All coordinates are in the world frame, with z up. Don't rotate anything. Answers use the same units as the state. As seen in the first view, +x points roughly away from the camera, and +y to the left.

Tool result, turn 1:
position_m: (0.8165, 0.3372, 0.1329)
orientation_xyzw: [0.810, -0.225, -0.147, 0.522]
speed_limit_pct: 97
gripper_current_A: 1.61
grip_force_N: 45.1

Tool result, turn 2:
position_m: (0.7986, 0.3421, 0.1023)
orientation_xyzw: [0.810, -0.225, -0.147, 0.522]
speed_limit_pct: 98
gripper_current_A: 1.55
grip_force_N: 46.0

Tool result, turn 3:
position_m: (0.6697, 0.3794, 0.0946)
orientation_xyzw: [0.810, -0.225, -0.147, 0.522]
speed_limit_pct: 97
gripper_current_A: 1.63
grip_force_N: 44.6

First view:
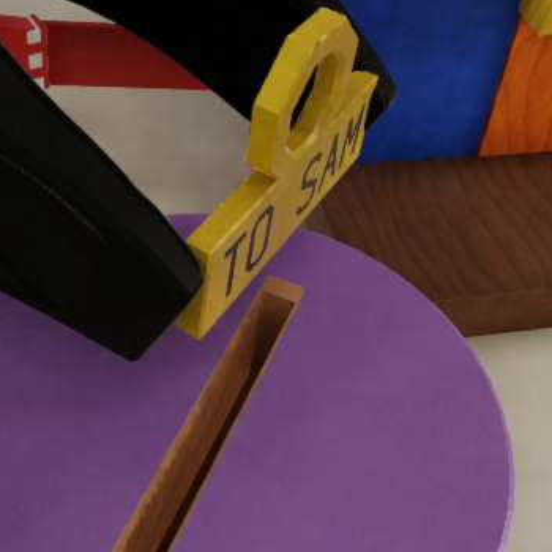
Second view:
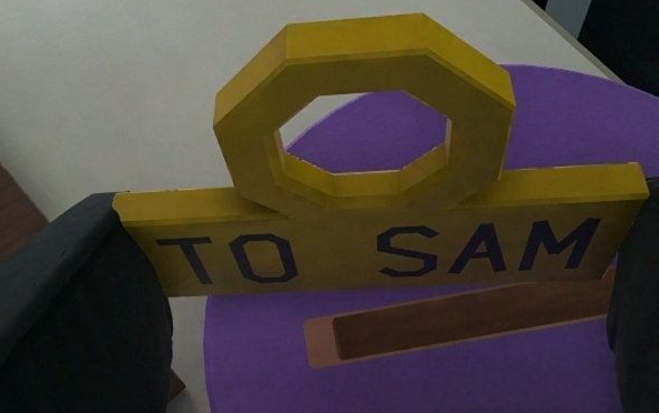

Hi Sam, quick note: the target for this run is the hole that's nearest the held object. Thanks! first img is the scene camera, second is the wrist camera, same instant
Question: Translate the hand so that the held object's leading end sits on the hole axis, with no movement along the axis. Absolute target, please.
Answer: (0.6510, 0.3869, 0.0946)
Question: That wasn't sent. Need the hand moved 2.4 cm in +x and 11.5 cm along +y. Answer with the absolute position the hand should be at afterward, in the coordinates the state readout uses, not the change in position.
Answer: (0.6937, 0.4944, 0.0946)
